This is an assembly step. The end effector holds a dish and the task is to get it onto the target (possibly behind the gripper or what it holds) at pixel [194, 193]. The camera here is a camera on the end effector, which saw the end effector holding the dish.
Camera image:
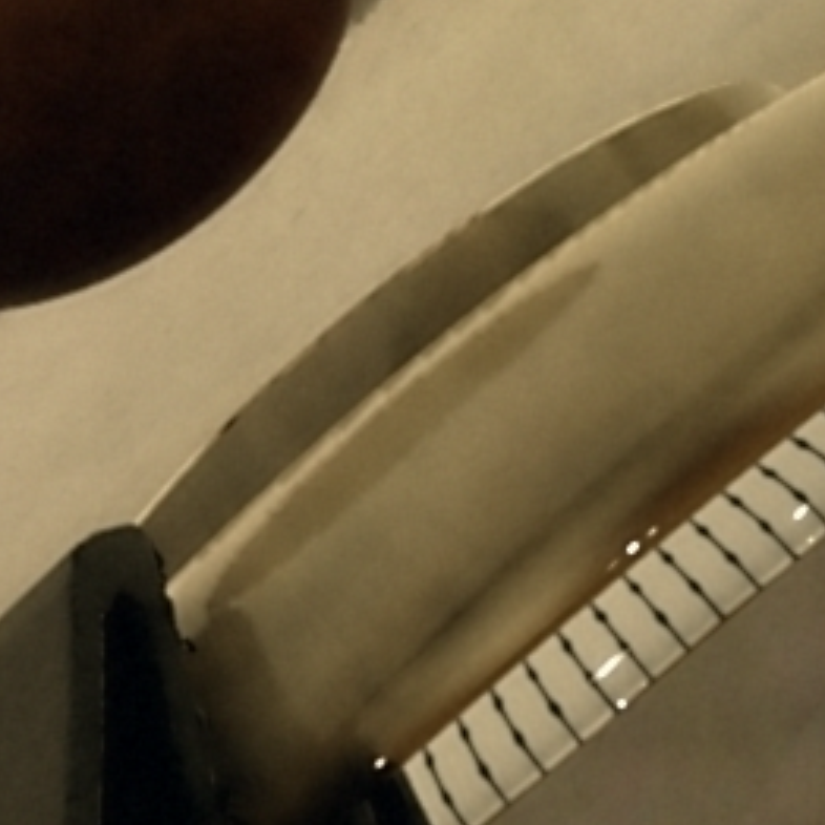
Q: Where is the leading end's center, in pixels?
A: (431, 385)

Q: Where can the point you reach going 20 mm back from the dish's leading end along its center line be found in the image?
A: (567, 549)

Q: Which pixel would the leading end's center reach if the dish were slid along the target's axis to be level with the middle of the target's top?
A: (289, 215)

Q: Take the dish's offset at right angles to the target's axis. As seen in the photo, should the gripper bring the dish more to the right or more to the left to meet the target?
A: It should bring it more to the left.

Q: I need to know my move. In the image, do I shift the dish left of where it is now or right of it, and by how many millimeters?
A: Left of it, 5.4 mm

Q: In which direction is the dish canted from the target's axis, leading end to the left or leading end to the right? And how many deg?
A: 0°

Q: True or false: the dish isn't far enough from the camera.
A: False

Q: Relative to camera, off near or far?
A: Far
